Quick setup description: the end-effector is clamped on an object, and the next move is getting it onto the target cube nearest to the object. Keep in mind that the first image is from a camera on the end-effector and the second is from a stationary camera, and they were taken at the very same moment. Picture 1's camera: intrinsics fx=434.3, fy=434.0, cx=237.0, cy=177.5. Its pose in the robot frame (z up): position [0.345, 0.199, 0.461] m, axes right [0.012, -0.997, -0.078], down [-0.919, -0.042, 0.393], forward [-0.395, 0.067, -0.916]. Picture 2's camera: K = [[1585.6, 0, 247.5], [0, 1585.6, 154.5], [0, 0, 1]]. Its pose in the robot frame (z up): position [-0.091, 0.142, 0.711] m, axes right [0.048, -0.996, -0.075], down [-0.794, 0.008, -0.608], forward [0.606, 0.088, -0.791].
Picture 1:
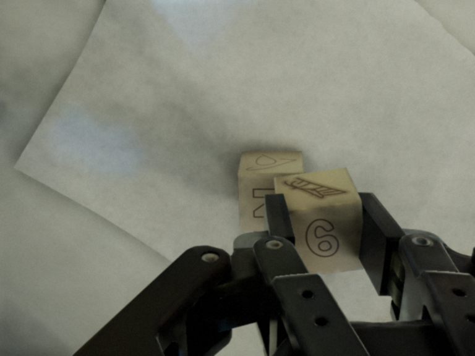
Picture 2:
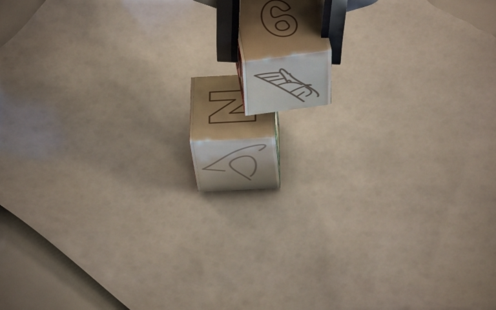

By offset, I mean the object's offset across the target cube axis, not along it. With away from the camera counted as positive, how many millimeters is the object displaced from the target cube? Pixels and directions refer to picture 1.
-3 mm

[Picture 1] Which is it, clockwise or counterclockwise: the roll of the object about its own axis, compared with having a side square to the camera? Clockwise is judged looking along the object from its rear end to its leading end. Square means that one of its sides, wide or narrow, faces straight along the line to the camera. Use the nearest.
clockwise

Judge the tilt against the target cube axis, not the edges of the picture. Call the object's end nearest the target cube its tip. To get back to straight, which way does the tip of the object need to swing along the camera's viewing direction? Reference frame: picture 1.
Away from the camera

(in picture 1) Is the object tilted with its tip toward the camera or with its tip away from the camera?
It's tilted 2° with its tip toward the camera.

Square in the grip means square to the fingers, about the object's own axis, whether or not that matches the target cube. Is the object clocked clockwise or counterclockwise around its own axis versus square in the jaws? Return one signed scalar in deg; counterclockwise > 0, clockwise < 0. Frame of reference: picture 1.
10

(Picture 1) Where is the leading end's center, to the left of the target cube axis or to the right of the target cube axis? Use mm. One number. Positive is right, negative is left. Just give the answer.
18

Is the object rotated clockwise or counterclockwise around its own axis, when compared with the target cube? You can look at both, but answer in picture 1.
counterclockwise

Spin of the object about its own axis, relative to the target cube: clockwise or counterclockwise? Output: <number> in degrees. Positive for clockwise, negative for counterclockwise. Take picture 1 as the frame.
-8

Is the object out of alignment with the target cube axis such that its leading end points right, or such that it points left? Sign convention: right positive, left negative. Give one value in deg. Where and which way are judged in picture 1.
-2

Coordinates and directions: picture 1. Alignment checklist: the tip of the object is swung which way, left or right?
left

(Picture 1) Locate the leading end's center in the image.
[313, 203]

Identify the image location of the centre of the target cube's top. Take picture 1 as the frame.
[271, 203]

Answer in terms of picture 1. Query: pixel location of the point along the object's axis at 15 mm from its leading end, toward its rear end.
[317, 221]

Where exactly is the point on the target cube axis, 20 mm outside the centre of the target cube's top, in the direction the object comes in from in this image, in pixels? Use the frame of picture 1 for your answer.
[271, 225]

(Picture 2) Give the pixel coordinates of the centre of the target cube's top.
[232, 106]

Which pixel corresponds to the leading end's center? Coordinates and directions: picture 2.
[281, 77]

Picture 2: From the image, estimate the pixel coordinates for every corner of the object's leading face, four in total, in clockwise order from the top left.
[233, 50], [316, 39], [331, 105], [245, 116]

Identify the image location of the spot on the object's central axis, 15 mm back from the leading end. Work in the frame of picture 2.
[280, 49]

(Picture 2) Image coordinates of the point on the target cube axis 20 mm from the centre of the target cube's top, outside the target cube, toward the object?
[227, 69]

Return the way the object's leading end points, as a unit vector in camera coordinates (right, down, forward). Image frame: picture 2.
[0.03, 0.58, 0.81]

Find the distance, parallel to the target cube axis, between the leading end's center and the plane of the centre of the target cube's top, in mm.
9 mm

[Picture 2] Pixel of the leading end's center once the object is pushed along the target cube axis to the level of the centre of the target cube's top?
[282, 93]

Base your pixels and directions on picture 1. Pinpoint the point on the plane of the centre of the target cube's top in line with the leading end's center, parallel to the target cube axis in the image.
[311, 194]
